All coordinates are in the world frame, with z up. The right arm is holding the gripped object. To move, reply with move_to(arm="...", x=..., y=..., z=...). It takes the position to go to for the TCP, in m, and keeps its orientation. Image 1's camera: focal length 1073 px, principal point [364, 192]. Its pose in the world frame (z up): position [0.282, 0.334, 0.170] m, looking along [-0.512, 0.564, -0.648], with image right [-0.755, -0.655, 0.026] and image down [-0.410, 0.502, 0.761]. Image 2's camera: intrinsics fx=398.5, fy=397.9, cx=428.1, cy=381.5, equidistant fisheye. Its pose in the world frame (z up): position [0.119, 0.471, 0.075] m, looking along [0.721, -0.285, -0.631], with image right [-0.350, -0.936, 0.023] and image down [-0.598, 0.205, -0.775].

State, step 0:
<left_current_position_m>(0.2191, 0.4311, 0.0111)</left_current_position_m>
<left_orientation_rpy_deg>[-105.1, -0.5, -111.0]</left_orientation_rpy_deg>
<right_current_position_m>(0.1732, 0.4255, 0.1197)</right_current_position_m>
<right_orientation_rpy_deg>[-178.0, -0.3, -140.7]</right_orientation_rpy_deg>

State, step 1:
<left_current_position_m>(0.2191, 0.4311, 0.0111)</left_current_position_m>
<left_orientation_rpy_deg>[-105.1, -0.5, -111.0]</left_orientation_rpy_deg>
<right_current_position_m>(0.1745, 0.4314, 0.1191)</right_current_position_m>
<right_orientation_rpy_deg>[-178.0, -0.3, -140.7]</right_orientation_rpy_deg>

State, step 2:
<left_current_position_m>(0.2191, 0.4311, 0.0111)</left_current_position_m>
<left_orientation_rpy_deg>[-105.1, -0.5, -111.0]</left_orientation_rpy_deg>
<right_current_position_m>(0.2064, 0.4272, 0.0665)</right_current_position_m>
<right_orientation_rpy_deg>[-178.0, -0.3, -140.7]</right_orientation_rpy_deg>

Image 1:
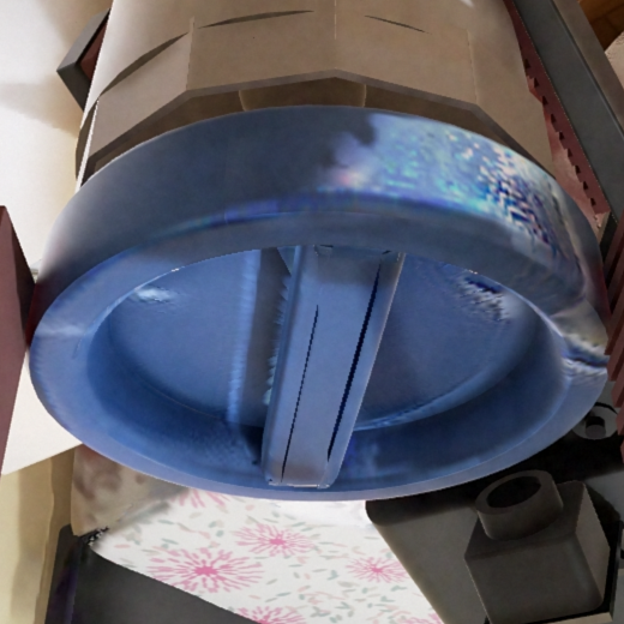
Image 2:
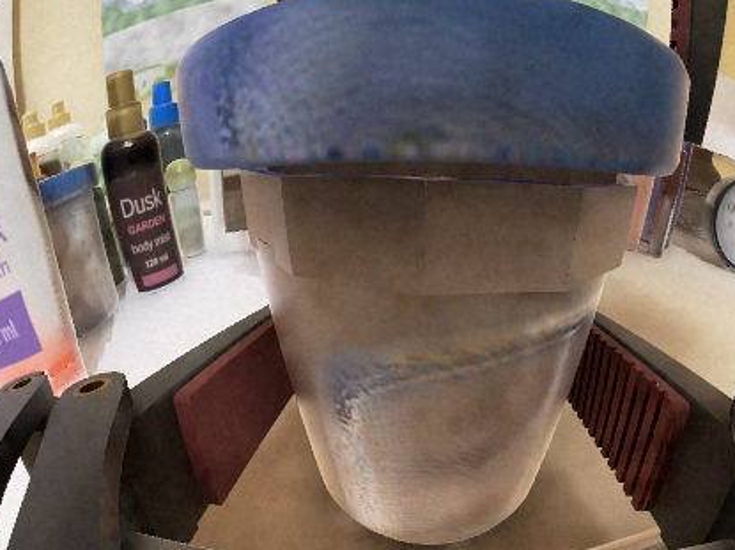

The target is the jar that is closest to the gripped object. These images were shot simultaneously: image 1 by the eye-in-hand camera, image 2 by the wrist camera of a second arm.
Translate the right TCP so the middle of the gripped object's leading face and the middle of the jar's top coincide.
move_to(arm="right", x=0.2107, y=0.4237, z=0.0626)

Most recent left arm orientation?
[-105.1, -0.5, -111.0]

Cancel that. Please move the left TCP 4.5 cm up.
move_to(arm="left", x=0.2191, y=0.4311, z=0.0561)
